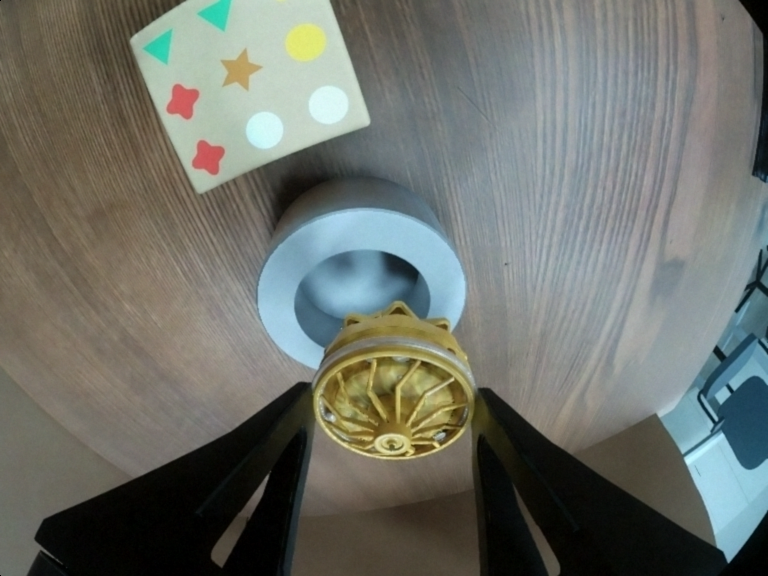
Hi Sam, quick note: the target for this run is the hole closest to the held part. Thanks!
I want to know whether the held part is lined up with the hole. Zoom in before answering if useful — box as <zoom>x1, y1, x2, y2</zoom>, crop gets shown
<zoom>250, 130, 590, 470</zoom>
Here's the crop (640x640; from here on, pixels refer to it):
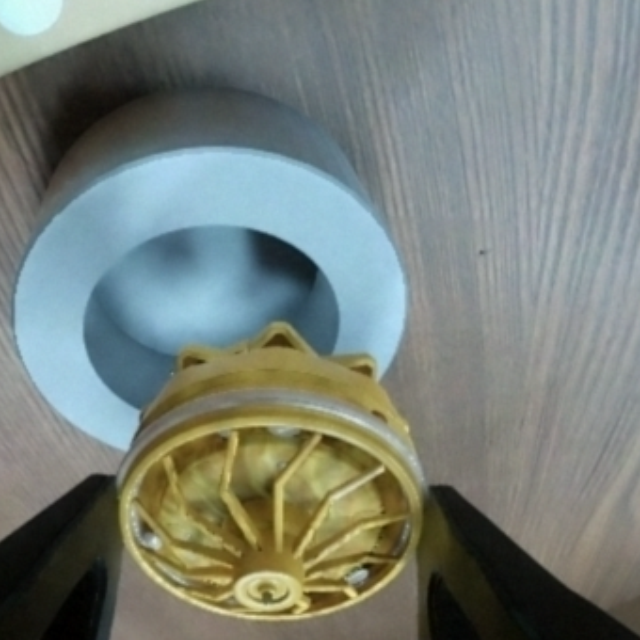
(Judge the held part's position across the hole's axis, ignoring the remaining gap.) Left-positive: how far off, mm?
-9.0 mm
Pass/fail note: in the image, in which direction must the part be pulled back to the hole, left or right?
Left
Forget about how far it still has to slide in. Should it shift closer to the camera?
Yes
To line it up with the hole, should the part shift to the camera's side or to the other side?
the camera's side
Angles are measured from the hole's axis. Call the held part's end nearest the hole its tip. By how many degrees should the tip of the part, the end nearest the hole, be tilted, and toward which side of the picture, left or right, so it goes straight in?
8° to the left
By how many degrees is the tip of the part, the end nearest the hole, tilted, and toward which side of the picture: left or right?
8° to the right
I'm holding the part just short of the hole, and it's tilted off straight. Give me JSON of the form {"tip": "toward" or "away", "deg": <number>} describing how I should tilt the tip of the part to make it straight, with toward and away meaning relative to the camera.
{"tip": "toward", "deg": 11}
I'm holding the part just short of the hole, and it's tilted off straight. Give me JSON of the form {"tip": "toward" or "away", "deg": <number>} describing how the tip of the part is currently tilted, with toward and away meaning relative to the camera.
{"tip": "away", "deg": 11}
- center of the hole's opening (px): (212, 338)
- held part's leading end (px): (273, 437)
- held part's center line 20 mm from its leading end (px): (270, 514)
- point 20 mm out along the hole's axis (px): (219, 410)
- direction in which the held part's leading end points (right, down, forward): [0.05, -0.44, 0.89]
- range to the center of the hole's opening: 12.5 cm
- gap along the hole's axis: 19.9 mm
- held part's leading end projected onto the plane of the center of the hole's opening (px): (260, 366)
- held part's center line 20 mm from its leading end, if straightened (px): (288, 526)
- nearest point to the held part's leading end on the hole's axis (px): (219, 410)
